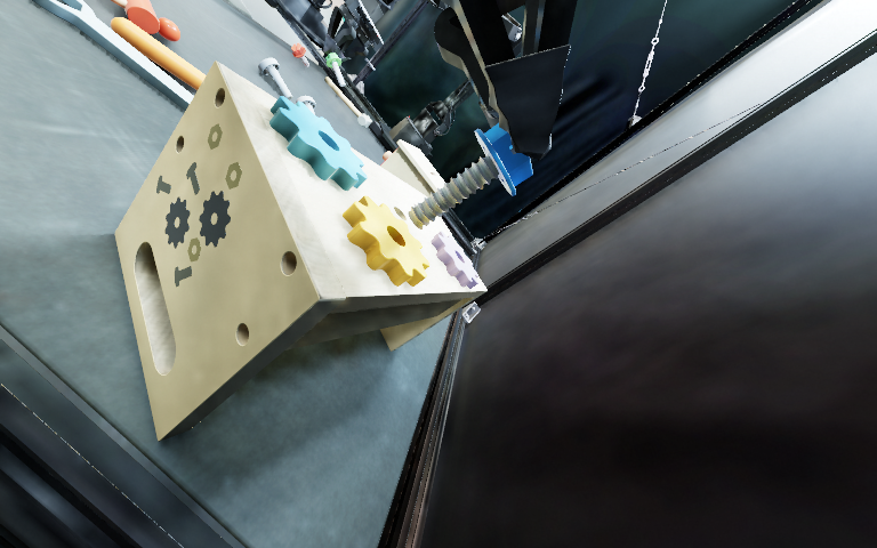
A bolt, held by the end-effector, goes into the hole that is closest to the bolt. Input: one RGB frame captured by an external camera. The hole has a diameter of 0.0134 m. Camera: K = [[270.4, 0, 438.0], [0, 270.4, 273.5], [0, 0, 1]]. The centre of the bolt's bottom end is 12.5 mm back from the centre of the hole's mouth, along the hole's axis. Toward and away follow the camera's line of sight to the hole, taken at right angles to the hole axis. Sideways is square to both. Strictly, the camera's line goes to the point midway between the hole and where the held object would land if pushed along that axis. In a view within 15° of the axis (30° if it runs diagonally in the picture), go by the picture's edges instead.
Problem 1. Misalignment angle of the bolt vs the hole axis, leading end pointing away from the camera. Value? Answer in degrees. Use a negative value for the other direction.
-1.2

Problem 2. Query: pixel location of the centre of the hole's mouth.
[396, 235]

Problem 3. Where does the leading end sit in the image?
[414, 221]

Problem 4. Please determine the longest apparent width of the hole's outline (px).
26 px

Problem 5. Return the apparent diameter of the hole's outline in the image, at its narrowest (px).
9 px

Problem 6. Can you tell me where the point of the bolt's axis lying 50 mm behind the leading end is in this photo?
[500, 161]

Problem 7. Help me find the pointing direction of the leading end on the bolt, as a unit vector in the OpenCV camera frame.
[-0.82, 0.49, 0.29]

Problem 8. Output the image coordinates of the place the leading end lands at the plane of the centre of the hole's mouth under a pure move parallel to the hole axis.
[397, 236]
